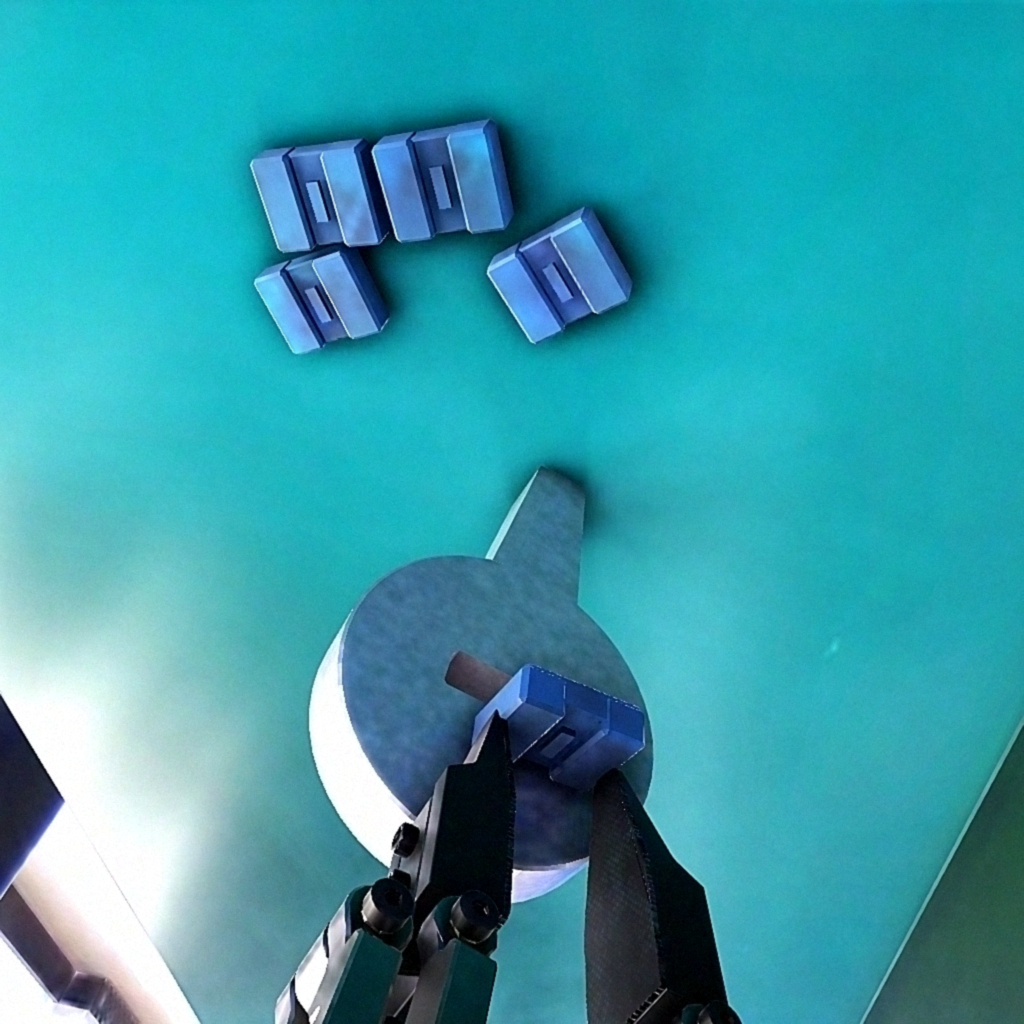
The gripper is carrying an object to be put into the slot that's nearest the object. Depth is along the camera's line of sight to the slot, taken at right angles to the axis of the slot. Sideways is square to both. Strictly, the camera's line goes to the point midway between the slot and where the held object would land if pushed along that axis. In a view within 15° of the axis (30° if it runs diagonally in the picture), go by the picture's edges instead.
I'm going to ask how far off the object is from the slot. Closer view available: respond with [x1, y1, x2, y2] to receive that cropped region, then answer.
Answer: [340, 570, 710, 940]
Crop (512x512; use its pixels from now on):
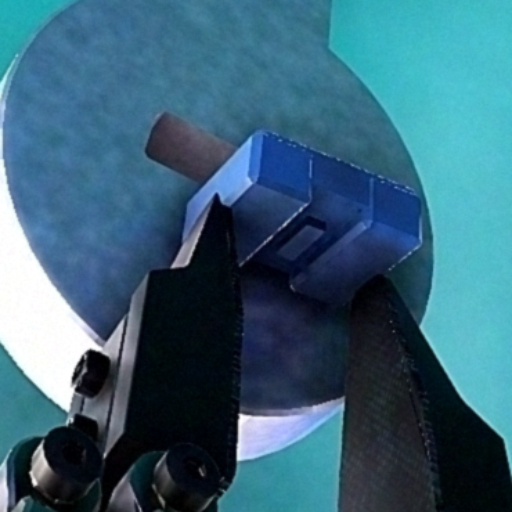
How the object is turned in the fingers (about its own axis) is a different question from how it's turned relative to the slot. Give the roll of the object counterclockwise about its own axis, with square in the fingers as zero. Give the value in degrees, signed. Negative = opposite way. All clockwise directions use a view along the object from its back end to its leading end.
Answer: 7.0
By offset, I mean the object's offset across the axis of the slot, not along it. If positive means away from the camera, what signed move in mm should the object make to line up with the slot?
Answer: +8 mm
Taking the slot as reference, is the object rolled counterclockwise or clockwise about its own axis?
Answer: counterclockwise
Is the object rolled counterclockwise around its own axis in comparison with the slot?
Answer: yes
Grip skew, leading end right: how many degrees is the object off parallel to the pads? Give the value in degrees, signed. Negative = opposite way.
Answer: -0.6
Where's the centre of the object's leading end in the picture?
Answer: (263, 254)
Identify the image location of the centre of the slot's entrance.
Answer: (230, 170)
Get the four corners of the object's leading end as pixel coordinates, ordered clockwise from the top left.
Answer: (185, 197), (344, 257), (341, 311), (177, 251)
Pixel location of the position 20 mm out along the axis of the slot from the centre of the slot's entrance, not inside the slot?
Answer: (287, 107)
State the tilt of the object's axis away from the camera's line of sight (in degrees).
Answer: 39.7 degrees
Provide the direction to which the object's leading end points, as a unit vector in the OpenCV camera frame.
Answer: [-0.47, 0.61, 0.64]
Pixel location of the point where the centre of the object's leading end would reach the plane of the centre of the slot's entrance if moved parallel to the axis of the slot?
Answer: (261, 257)
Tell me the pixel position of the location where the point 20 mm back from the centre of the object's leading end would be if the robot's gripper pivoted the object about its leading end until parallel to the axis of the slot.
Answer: (325, 194)
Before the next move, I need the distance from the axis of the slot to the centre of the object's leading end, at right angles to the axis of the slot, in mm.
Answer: 16 mm
